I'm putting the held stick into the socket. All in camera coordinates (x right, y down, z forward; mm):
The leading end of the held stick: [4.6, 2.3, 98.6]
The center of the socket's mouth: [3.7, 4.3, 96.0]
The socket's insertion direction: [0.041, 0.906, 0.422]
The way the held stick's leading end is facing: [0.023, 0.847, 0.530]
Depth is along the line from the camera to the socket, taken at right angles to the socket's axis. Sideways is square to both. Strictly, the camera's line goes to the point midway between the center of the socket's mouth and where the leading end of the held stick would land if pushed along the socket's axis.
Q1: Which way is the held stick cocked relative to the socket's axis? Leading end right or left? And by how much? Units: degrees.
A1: left, 1°
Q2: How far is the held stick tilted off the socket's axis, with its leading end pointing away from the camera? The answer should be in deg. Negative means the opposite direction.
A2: 7
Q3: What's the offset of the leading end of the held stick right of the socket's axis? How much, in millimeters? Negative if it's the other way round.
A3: 1
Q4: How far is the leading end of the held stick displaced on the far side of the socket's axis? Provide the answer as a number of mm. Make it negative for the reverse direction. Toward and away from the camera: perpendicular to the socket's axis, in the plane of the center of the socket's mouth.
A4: 3
